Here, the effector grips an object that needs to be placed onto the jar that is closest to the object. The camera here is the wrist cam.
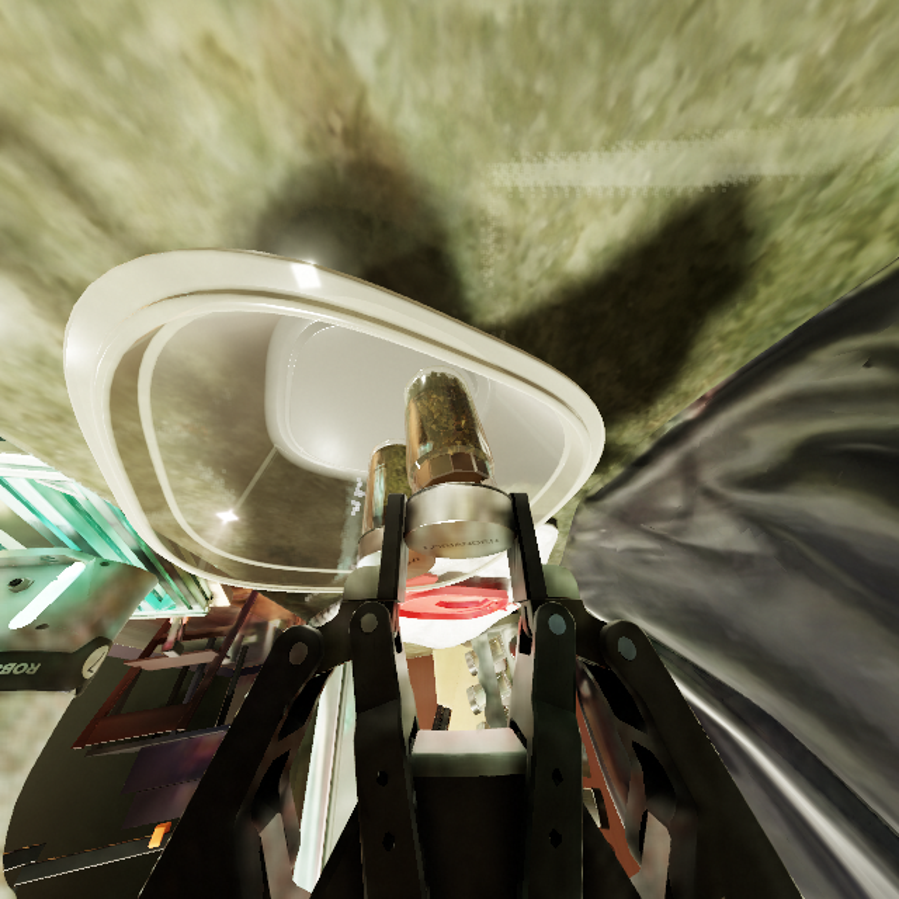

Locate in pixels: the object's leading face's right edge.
[513, 505]

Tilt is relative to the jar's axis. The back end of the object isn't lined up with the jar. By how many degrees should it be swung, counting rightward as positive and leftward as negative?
+8°

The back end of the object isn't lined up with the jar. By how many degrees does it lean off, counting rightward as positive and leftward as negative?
-8°

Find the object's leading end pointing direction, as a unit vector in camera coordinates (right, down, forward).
[-0.02, -0.80, 0.61]

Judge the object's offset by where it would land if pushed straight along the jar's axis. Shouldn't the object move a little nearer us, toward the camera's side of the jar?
No

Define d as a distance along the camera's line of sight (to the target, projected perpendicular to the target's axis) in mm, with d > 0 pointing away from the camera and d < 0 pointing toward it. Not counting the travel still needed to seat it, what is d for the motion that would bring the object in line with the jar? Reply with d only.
2.1

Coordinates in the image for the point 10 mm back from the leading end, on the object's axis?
[460, 532]

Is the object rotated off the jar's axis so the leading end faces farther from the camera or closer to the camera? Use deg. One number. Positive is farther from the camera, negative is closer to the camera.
-7

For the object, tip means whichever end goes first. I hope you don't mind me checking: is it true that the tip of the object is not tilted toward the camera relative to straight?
No

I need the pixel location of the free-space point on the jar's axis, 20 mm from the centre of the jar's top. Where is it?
[464, 541]

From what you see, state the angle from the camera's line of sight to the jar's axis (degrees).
55°

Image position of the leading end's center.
[459, 508]

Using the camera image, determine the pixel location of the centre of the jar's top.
[456, 498]

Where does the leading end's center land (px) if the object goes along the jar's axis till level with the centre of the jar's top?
[456, 495]
